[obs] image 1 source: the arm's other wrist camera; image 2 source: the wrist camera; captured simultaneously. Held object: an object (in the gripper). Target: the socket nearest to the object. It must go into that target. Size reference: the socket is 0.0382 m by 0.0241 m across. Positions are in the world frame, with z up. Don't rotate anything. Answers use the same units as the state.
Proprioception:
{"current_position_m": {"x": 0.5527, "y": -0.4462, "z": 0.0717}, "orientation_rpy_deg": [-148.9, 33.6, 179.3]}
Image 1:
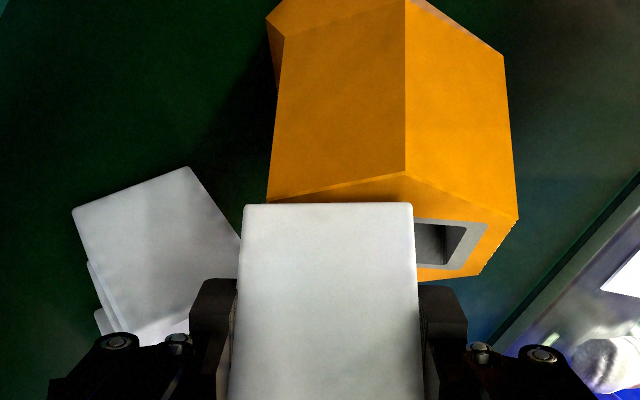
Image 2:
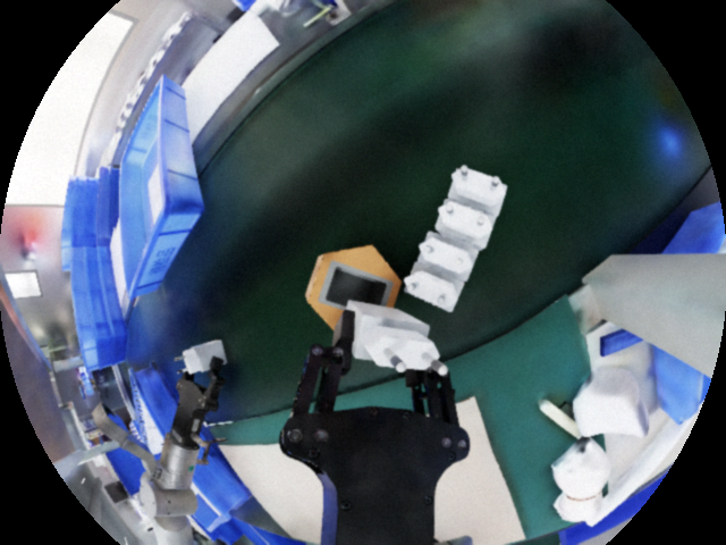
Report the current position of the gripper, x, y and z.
{"x": 0.5527, "y": -0.4462, "z": 0.0717}
